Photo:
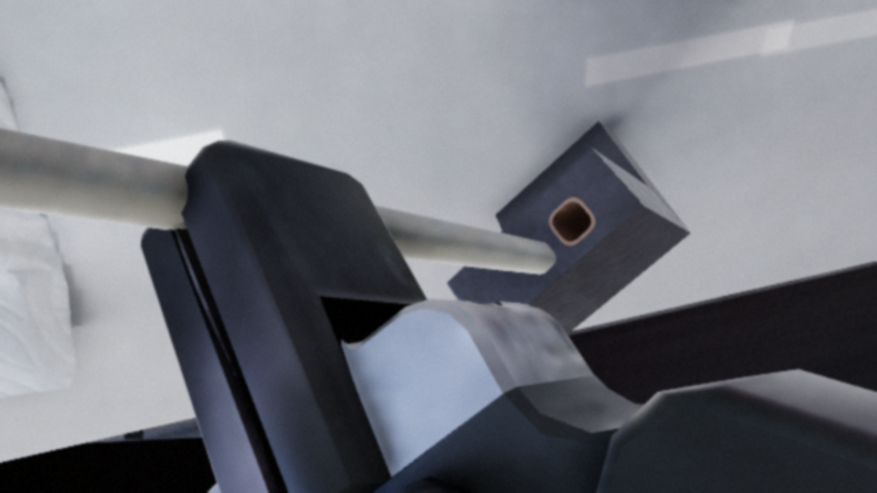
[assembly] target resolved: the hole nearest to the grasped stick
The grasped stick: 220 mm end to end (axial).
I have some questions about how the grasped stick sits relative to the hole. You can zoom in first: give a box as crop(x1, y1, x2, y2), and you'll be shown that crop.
crop(420, 170, 620, 370)
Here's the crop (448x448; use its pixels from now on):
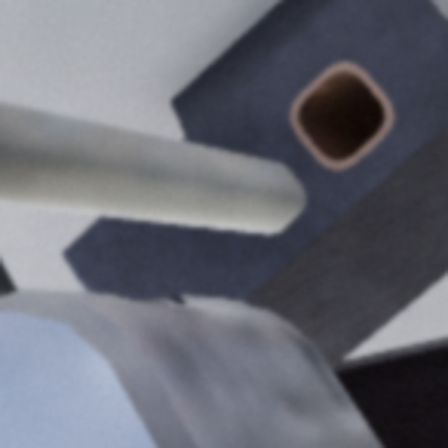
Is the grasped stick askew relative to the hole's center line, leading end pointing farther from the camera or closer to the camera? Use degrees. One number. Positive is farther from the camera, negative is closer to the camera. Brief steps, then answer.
If it were straight, the grasped stick would be seen about 23° from end-on
It's seen about 26° from end-on
Its rear end leans 26 - 23 = 3° farther from the camera, so its leading end points closer to the camera
=> -3
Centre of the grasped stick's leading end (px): [276, 198]
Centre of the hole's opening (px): [340, 115]
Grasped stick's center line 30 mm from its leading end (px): [95, 168]
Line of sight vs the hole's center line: 22°
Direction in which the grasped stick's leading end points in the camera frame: [0.57, 0.09, 0.81]
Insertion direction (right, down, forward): [0.52, 0.10, 0.85]
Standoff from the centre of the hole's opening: 9.6 mm
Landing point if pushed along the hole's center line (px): [315, 207]
